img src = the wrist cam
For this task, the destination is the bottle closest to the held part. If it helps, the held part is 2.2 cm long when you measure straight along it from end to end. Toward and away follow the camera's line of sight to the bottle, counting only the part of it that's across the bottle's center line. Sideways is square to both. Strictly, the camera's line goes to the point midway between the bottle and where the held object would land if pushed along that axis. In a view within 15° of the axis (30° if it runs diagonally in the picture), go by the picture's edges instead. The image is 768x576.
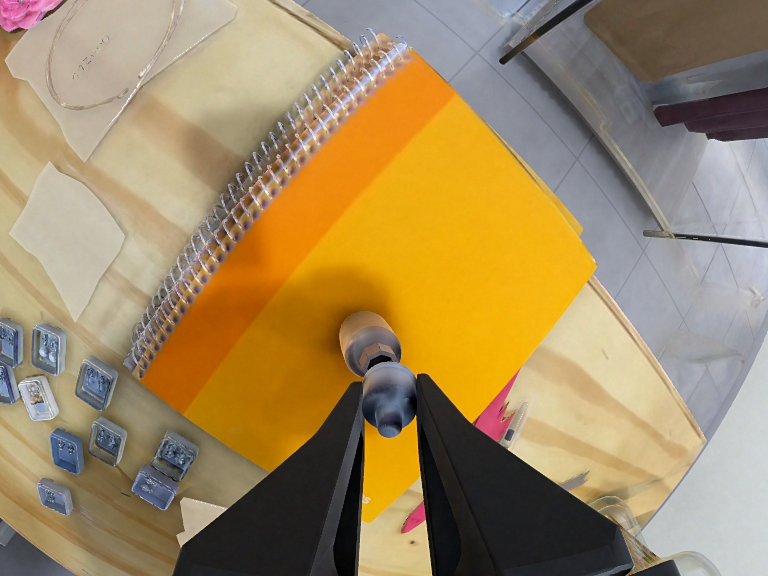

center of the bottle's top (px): (381, 368)
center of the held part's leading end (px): (390, 385)
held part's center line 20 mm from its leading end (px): (390, 426)
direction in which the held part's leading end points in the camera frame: [0.01, -0.30, 0.95]
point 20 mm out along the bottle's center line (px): (394, 394)
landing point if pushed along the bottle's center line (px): (382, 370)

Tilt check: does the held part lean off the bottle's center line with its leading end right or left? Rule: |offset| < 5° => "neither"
right
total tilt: 14°
